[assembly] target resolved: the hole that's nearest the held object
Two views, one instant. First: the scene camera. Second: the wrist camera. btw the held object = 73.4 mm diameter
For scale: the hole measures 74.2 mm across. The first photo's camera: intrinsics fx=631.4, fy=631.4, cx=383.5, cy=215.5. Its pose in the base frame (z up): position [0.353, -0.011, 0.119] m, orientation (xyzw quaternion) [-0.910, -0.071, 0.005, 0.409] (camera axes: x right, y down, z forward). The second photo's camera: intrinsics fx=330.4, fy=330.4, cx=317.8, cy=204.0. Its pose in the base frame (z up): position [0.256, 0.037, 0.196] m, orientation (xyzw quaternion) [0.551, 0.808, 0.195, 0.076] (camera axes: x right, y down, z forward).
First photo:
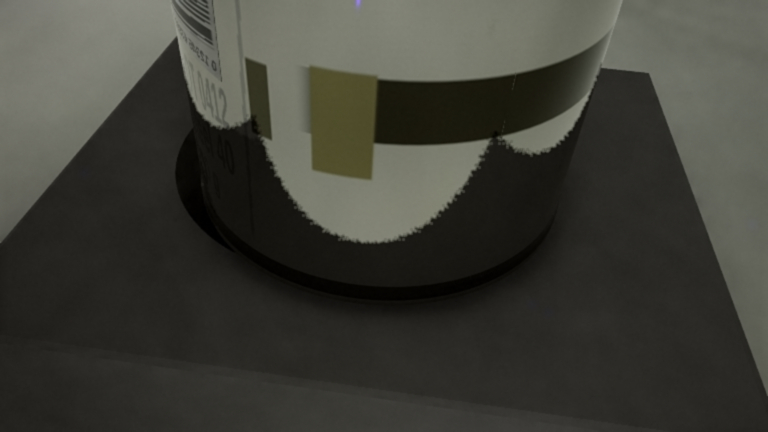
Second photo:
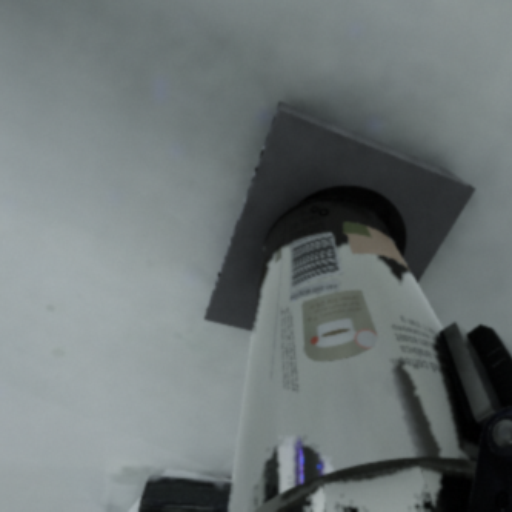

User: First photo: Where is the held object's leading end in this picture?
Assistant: [381, 169]
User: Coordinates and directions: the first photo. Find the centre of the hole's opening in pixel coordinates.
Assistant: [350, 155]
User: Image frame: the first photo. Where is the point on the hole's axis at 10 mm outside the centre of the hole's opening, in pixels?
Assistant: [350, 116]
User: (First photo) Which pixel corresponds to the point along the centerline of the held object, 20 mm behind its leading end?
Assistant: [387, 87]
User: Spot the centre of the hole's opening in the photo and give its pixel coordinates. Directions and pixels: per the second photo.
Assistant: [342, 247]
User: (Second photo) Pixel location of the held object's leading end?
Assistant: [327, 256]
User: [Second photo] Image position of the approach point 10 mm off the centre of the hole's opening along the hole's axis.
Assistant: [345, 256]
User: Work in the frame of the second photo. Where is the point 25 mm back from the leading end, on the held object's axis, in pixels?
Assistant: [333, 284]
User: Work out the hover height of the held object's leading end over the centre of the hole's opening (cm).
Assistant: 0.15
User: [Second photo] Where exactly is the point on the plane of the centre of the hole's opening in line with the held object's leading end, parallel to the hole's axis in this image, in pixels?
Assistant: [327, 255]
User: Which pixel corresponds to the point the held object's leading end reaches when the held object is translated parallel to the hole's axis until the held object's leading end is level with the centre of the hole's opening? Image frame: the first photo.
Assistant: [381, 175]
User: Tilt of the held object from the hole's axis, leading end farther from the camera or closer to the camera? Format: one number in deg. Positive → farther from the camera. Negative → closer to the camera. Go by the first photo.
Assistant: 1
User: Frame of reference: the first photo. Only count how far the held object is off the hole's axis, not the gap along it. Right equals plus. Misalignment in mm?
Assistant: 6.9 mm
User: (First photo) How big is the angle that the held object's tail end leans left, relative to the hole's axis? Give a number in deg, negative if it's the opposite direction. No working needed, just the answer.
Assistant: -1
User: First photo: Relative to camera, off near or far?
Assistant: Near
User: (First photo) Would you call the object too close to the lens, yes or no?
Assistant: Yes
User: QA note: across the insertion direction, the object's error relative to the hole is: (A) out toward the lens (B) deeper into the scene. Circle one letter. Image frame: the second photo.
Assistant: B
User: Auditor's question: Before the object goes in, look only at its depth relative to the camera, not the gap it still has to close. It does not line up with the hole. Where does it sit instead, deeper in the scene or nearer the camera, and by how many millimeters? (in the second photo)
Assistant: Deeper in the scene, 2.8 mm
